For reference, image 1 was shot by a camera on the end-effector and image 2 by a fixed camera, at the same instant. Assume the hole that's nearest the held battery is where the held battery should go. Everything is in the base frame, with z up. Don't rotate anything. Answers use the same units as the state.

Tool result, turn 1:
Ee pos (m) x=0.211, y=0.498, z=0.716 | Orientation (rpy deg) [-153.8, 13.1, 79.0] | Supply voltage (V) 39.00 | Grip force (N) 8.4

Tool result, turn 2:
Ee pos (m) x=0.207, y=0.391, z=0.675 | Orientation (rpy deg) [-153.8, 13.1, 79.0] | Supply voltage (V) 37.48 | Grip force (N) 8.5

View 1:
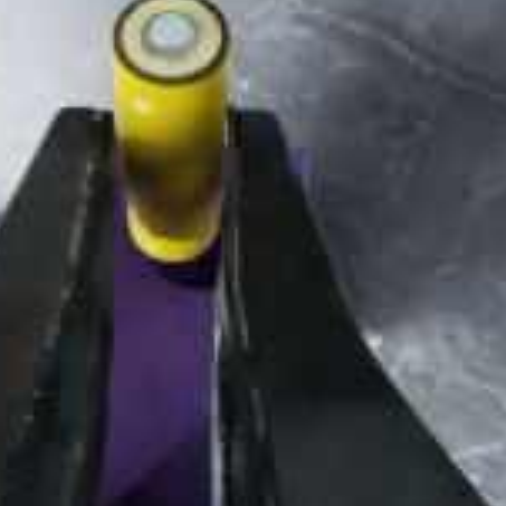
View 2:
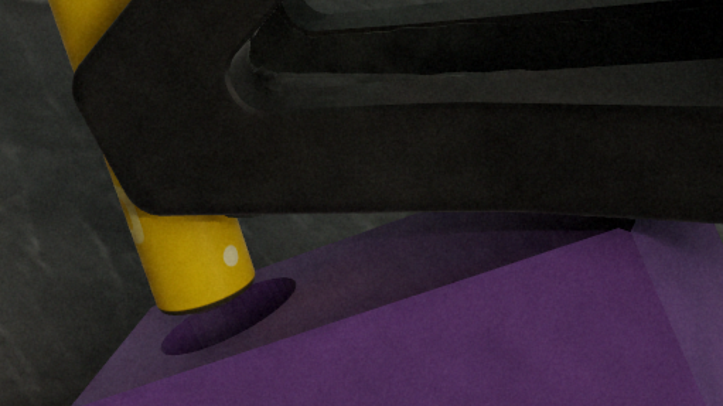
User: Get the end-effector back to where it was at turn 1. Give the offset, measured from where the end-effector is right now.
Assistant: x=0.004, y=0.107, z=0.041
